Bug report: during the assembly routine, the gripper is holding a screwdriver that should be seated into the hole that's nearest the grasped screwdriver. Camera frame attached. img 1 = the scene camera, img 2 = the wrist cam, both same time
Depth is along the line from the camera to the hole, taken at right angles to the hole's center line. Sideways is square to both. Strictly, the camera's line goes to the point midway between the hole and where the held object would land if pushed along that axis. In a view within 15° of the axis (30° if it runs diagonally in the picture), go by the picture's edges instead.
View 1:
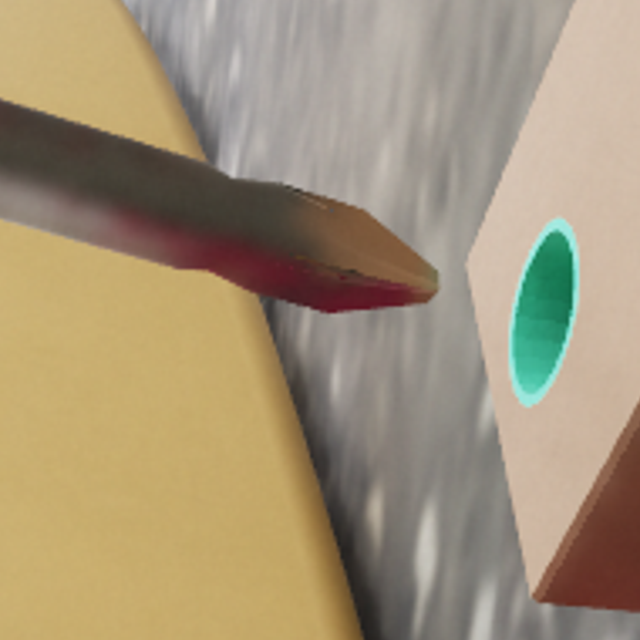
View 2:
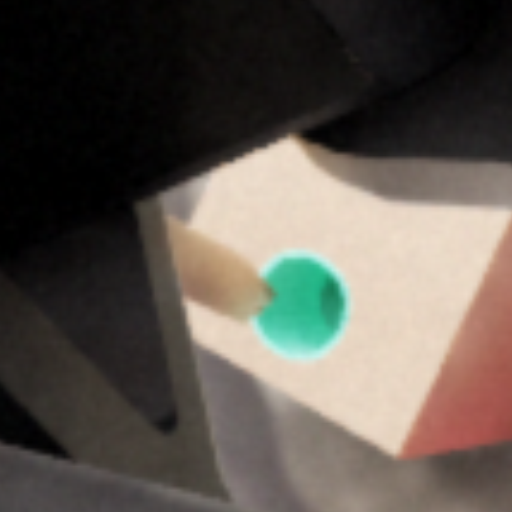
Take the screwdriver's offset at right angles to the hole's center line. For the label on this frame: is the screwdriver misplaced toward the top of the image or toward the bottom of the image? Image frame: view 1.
Top
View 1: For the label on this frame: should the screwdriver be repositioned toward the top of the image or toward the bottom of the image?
Bottom
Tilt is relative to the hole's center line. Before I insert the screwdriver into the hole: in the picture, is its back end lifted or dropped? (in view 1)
Lifted
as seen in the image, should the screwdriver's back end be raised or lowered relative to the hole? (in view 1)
it should be lowered.
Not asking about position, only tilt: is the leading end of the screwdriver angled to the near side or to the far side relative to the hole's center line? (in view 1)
Far side
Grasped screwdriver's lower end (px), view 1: x=439, y=289
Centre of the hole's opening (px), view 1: x=542, y=313
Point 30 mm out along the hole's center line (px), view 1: x=91, y=258
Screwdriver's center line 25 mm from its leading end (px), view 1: x=83, y=184
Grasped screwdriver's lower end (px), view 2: x=264, y=302
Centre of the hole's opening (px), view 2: x=299, y=305
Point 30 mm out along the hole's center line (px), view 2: x=174, y=313
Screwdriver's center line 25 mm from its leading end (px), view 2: x=192, y=265
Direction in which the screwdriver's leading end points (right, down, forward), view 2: [0.32, 0.21, 0.92]
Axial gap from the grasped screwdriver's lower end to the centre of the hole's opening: 7.0 mm
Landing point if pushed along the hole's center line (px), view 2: x=291, y=300
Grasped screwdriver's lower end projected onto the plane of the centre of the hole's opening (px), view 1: x=540, y=302
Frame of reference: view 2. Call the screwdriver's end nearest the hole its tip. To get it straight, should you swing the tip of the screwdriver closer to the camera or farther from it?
closer
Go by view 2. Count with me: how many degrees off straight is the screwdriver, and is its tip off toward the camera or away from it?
8 degrees, away from the camera.
